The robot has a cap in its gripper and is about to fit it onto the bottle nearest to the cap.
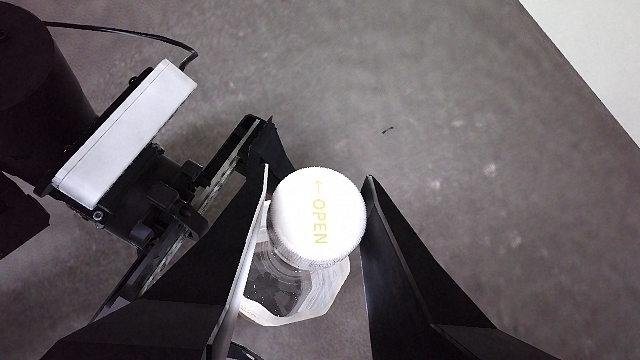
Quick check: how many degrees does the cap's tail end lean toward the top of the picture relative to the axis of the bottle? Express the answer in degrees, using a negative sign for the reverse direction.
3

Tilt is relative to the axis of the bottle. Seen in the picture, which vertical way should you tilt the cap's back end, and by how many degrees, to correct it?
Down, 3°
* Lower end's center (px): x=311, y=225
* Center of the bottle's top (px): x=300, y=241
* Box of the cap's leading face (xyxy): [266, 183, 354, 270]
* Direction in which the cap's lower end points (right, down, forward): [-0.20, 0.39, 0.90]
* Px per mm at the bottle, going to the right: 2.5
